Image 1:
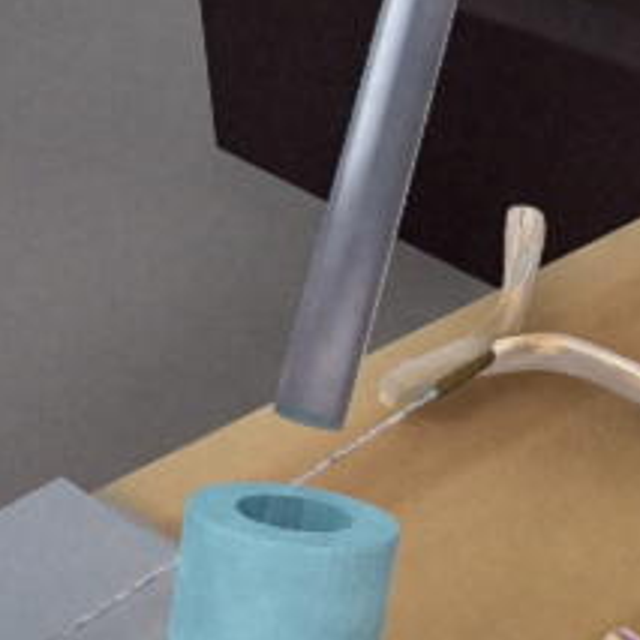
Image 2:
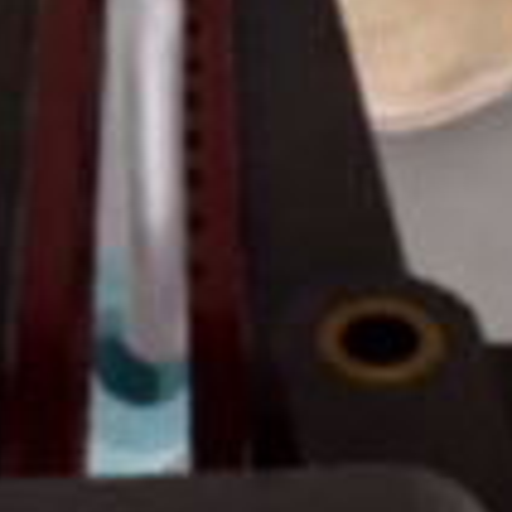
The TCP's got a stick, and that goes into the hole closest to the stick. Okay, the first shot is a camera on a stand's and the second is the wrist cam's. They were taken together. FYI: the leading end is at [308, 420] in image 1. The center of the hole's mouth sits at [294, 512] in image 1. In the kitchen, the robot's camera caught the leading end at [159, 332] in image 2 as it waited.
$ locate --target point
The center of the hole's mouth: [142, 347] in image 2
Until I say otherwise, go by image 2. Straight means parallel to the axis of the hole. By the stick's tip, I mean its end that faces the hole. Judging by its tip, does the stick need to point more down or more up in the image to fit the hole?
up
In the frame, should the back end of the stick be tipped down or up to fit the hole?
down
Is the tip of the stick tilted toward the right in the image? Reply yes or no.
yes
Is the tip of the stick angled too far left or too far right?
Too far right
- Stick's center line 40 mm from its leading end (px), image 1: [412, 31]
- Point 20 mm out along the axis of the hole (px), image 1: [324, 304]
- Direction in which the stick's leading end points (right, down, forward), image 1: [-0.24, 0.95, -0.20]
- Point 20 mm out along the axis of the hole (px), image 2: [175, 307]
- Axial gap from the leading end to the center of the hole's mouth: 9.1 mm
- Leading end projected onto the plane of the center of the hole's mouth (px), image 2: [145, 349]
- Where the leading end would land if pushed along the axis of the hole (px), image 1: [295, 513]
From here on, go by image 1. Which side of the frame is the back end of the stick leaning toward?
Right
